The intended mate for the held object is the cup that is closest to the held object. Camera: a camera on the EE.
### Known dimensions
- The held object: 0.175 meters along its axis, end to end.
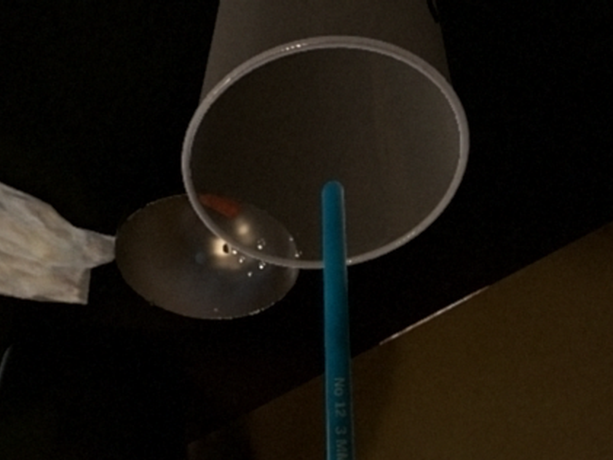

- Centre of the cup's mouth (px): (322, 176)
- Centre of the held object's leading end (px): (332, 189)
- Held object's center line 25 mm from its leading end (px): (334, 238)
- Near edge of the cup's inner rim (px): (322, 47)
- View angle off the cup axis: 46°
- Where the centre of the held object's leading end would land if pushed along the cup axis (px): (332, 175)

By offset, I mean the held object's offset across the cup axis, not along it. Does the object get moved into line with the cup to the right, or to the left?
left

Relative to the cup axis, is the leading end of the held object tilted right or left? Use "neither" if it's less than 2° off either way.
neither

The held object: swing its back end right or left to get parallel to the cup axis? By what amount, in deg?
Left, 1°

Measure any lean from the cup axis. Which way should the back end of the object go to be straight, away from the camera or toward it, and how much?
Away from the camera, 12 degrees.

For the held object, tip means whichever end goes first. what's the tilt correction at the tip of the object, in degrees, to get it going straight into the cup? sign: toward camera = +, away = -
+12°
